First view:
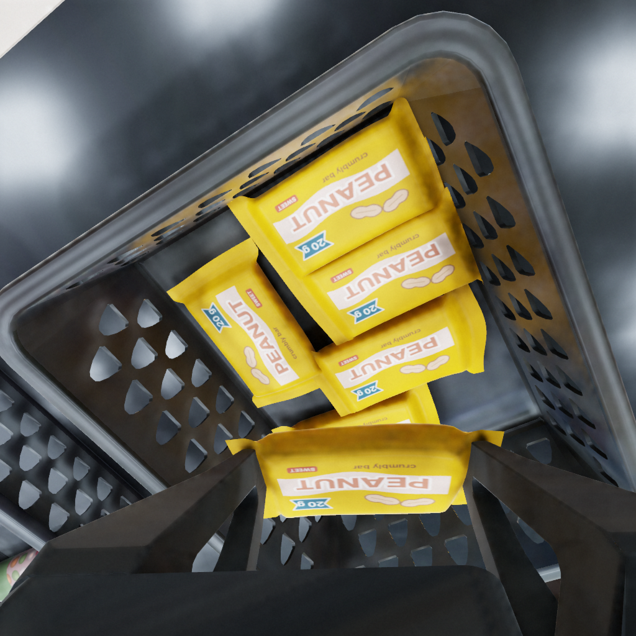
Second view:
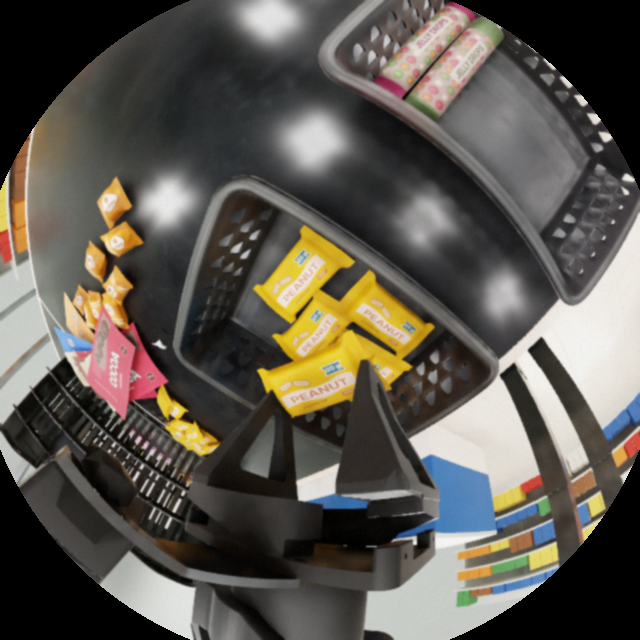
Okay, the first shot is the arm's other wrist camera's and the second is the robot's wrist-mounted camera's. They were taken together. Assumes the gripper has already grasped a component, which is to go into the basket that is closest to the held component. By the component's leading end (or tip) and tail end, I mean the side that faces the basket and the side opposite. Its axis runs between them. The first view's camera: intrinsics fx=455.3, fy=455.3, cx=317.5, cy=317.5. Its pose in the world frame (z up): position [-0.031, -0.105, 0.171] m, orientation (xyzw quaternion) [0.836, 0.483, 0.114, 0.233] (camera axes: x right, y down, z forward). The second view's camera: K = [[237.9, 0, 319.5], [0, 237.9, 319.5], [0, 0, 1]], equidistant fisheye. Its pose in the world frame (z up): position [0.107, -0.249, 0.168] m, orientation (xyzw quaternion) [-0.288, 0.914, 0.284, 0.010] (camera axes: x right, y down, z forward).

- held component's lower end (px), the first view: (361, 455)
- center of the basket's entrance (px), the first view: (366, 449)
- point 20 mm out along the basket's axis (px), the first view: (370, 502)
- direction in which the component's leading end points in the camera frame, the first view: [0.04, -0.61, 0.79]
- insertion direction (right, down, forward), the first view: [0.04, -0.50, 0.87]
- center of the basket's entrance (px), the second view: (317, 372)
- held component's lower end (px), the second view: (319, 376)
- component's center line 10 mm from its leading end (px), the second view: (315, 386)
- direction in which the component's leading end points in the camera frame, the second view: [0.23, -0.40, 0.89]
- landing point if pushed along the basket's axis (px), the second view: (320, 372)
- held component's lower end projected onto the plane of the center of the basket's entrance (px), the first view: (361, 447)
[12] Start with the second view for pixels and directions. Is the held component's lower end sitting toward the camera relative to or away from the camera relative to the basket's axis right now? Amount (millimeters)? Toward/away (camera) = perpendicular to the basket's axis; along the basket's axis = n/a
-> 0.4 mm toward
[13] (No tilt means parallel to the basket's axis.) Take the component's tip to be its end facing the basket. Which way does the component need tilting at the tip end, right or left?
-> Left
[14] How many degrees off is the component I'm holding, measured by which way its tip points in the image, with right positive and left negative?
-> 4°
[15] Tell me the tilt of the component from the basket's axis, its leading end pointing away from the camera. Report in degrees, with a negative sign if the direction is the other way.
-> 7
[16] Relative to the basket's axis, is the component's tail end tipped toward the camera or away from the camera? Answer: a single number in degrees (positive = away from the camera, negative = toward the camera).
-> -7
